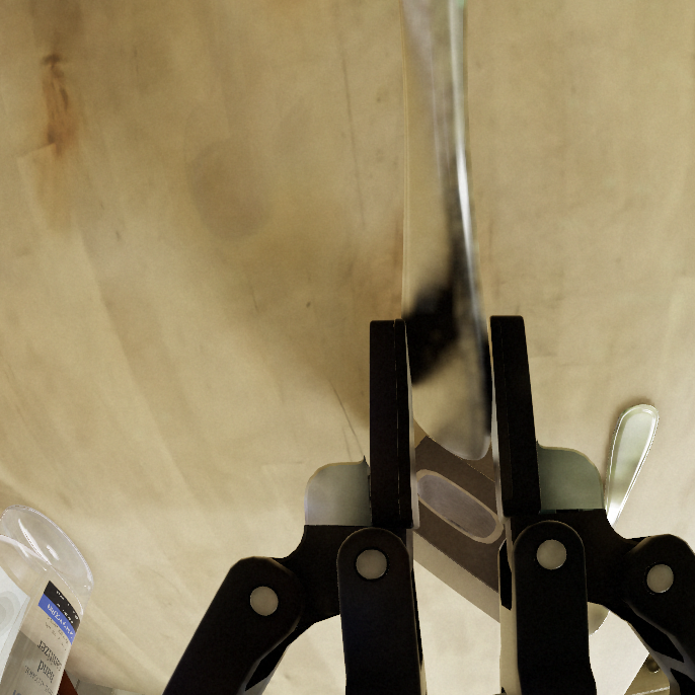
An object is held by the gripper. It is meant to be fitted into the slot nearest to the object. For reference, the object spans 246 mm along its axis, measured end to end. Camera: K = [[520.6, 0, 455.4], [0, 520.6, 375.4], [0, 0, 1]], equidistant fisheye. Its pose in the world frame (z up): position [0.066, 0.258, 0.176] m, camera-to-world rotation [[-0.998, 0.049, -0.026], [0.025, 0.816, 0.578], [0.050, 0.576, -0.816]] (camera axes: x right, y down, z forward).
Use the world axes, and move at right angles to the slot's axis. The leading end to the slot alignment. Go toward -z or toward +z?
+z

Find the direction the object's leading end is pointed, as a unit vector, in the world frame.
[-0.01, 0.94, -0.34]

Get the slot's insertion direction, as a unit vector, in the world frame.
[-0.03, 0.94, -0.34]

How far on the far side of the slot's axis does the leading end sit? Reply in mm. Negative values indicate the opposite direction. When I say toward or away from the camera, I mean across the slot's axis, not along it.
5.8

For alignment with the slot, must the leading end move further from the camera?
no

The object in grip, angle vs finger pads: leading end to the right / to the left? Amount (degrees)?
right, 2°

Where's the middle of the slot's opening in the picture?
(455, 505)

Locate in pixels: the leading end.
(449, 443)

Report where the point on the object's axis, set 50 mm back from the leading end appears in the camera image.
(441, 307)

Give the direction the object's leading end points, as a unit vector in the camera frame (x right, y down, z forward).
[0.02, 0.57, 0.82]

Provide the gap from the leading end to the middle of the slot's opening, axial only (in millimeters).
29.6 mm

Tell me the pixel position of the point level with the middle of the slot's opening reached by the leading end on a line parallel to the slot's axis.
(453, 487)
